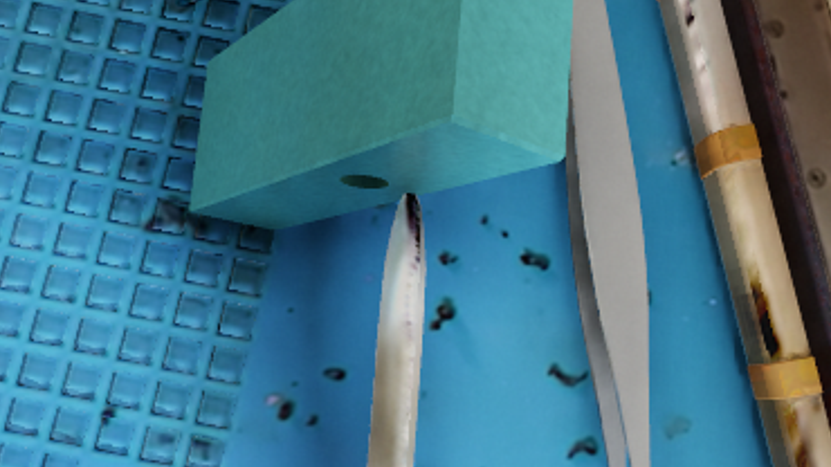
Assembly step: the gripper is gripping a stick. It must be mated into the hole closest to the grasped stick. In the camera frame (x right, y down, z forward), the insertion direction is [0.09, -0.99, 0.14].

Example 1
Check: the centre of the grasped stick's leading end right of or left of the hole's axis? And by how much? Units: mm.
right, 6.5 mm

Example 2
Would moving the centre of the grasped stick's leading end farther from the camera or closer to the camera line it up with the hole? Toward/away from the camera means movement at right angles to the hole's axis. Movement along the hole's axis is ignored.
closer

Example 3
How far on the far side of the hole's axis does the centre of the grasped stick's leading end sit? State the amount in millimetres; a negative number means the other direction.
3.1

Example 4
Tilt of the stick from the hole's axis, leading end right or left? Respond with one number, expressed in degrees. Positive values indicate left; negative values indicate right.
0

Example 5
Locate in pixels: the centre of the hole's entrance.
(364, 181)

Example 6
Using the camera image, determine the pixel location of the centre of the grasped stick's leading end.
(410, 194)

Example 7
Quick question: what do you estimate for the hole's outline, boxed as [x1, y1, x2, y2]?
[339, 174, 388, 188]

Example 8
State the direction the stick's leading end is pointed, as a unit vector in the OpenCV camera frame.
[0.08, -0.99, 0.14]

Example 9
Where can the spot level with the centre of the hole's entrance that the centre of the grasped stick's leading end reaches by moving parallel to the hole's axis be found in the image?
(410, 192)

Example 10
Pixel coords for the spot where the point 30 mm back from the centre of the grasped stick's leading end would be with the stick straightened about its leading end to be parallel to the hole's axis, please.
(392, 413)

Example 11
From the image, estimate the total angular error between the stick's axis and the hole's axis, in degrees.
0°
